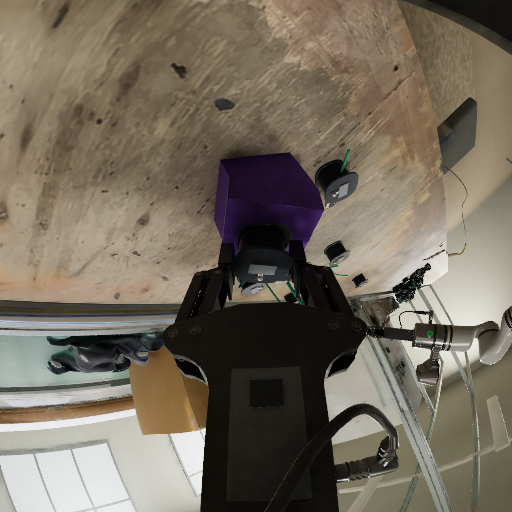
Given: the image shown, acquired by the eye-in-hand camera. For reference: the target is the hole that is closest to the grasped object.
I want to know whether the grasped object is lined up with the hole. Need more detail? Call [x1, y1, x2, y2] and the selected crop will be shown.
[210, 180, 340, 310]
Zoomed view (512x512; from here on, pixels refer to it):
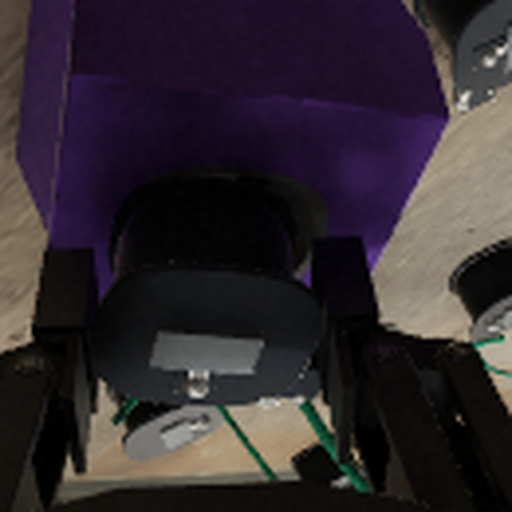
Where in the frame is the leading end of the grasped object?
[202, 241]
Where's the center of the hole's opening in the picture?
[220, 238]
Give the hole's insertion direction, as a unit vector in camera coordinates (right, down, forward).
[-0.02, -0.81, 0.58]
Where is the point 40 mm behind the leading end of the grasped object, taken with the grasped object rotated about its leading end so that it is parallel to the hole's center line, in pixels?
[211, 455]
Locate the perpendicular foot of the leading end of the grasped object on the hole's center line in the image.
[221, 248]
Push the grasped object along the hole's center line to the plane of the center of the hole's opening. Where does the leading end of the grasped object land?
[201, 231]
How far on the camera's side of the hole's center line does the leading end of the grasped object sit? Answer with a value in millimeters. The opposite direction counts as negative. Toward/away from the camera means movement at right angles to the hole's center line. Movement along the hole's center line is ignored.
2.0
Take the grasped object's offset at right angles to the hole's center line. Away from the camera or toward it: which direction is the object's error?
Toward the camera.
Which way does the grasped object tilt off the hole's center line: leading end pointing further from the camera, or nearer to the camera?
Further
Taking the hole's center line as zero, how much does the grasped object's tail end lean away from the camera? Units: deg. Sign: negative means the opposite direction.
-3.5
